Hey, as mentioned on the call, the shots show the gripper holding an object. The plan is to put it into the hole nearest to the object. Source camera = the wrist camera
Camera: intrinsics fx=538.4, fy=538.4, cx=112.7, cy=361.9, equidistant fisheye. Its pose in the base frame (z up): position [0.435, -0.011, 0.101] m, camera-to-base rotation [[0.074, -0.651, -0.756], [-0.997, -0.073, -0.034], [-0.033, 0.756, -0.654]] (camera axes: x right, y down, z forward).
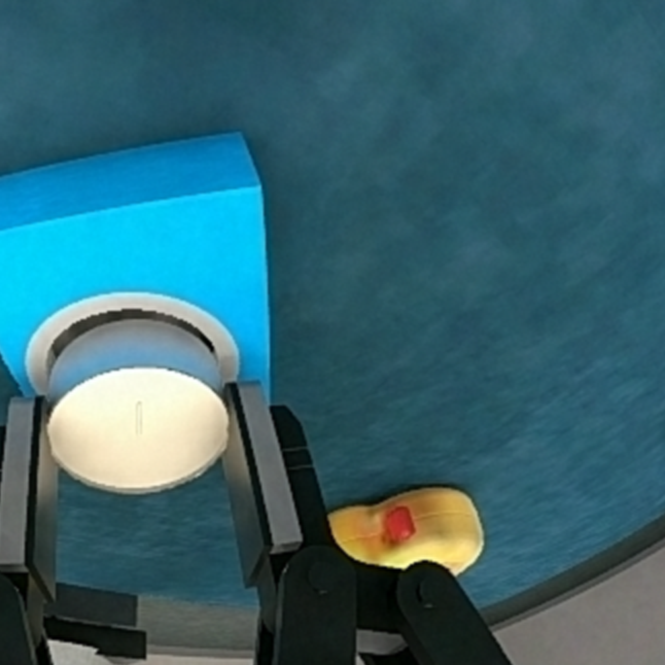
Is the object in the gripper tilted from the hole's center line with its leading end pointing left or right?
left

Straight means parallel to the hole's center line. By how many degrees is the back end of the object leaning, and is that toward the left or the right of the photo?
3°, toward the right.

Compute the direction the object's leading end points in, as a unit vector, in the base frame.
[-0.17, 0.04, -0.98]

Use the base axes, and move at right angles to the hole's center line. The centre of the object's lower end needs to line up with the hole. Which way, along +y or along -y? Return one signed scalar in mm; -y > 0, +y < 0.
-0.6

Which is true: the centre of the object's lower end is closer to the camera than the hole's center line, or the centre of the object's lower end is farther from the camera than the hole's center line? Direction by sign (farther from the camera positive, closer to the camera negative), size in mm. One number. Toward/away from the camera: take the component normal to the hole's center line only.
0.2

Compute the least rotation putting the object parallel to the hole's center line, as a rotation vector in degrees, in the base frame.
[-3, -10, 0]

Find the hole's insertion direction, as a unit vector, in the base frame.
[0.00, 0.00, -1.00]

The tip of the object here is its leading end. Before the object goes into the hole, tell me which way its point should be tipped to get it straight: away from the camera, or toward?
Toward

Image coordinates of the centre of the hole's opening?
[132, 372]

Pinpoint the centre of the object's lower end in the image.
[134, 388]

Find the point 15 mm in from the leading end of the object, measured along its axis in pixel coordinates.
[138, 437]

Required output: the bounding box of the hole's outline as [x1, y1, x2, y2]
[45, 310, 219, 421]

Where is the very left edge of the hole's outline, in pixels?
[46, 371]

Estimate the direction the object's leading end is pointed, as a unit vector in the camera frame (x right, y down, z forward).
[-0.02, -0.63, 0.77]

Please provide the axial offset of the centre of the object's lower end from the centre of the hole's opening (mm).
4.2 mm

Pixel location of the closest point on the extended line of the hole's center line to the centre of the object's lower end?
[132, 387]

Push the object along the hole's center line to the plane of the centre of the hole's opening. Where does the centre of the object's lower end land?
[135, 373]

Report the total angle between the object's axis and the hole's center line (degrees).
10 degrees
